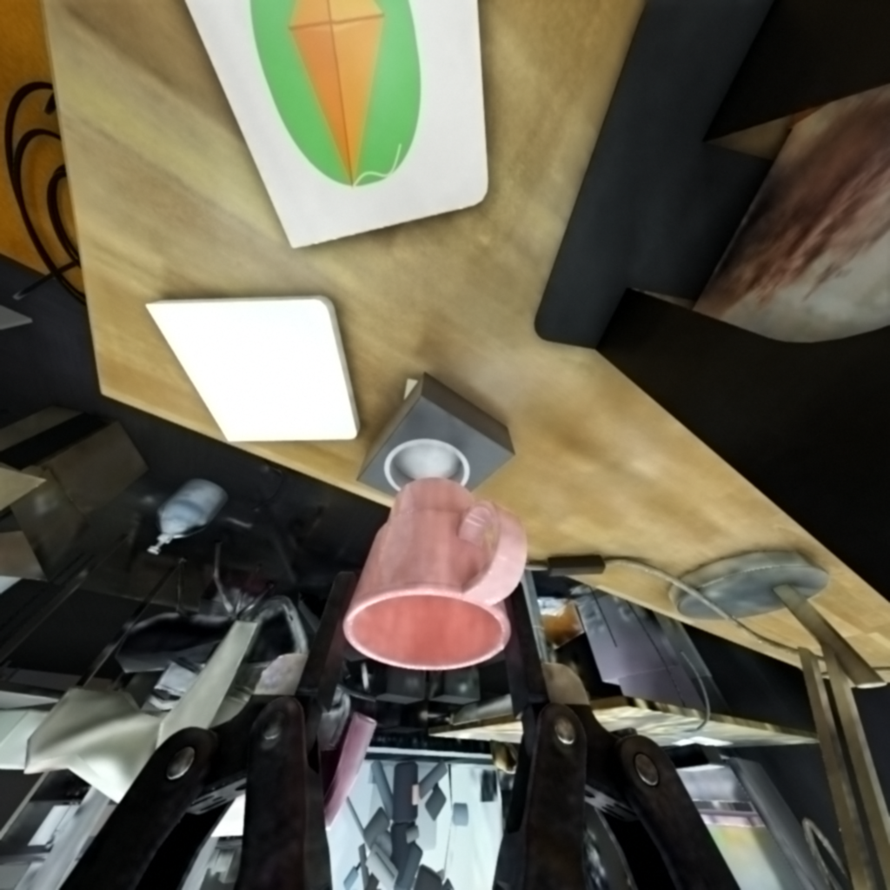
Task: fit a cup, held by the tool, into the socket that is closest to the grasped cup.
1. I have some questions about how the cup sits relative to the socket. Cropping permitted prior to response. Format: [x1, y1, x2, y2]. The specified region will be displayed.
[300, 350, 700, 750]
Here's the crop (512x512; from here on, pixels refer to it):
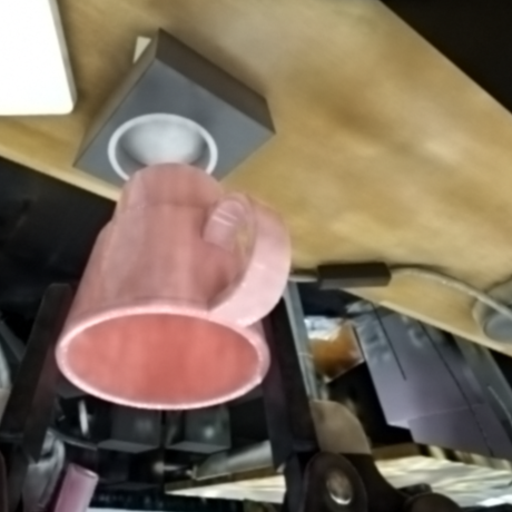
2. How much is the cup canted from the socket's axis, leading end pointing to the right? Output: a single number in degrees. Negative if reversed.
1
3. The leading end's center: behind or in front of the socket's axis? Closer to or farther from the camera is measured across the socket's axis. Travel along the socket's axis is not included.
in front
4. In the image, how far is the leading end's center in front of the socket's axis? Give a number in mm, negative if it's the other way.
7
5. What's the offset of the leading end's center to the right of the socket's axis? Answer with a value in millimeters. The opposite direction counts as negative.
6
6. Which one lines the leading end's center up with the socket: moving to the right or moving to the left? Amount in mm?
6 mm left
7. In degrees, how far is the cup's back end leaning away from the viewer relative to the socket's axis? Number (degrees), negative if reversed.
-6
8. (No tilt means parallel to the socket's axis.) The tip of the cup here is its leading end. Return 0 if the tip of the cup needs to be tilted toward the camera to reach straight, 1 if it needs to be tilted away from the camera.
0
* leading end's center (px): (172, 201)
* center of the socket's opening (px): (162, 156)
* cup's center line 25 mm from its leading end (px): (169, 248)
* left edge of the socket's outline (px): (114, 153)
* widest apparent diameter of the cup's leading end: 105 px
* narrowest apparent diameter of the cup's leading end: 75 px
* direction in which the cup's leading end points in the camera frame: [0.01, -0.54, 0.84]
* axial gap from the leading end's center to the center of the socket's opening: 35 mm
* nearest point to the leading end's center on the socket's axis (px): (158, 210)
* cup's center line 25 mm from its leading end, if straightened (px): (170, 253)
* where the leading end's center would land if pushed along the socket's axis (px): (175, 148)
